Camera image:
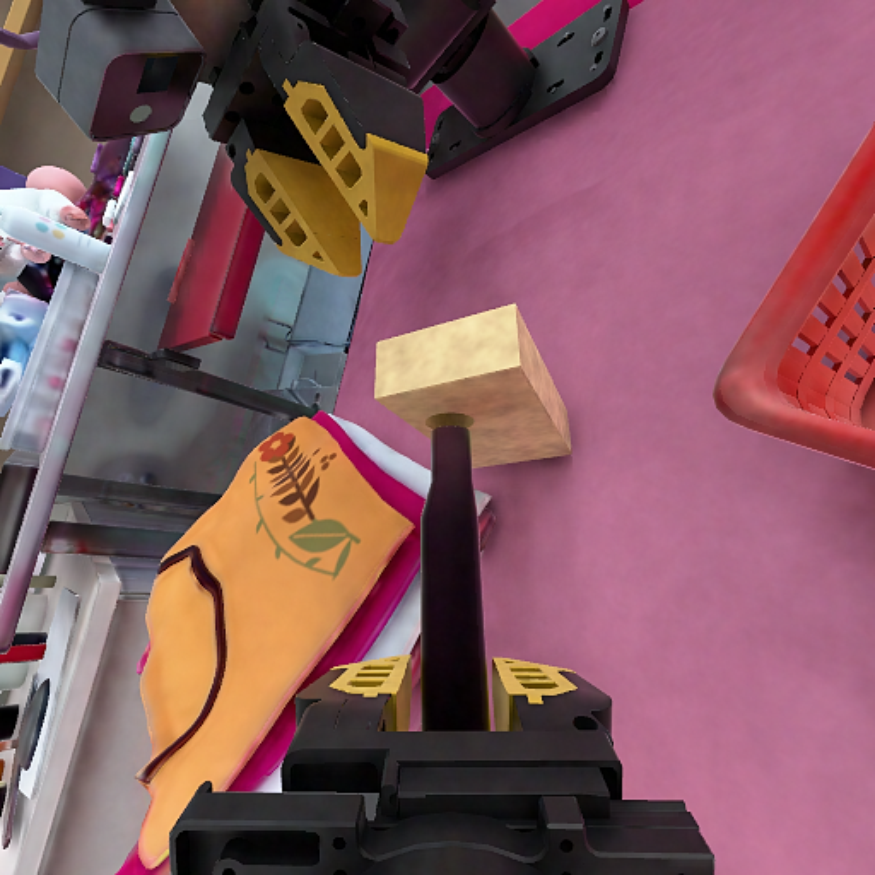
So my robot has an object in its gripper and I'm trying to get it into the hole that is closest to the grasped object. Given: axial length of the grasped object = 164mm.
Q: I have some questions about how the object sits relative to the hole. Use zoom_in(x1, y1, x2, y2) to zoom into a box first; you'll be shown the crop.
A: zoom_in(270, 310, 550, 590)
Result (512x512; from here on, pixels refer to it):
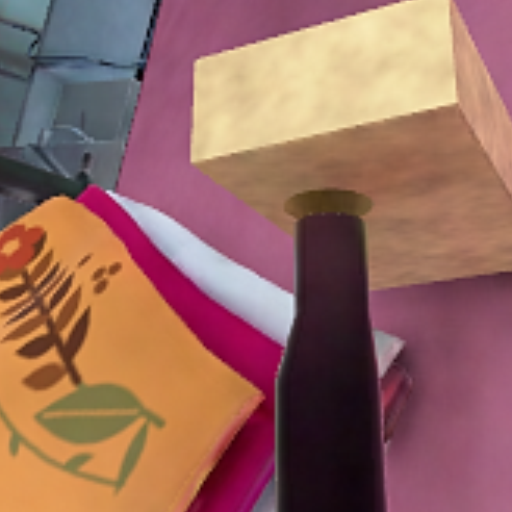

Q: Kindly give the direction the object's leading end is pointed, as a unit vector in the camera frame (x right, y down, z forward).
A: [0.01, -0.94, 0.35]

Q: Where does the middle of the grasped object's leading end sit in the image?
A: (330, 223)

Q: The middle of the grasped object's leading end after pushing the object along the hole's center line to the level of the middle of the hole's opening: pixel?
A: (329, 180)

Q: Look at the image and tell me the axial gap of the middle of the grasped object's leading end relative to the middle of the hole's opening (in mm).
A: 11.4

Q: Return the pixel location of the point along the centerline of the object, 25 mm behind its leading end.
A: (330, 323)

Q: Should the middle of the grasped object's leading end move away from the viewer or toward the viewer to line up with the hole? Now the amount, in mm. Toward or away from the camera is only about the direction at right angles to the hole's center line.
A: 16.9 mm away

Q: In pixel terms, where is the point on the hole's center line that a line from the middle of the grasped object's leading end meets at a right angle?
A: (329, 246)
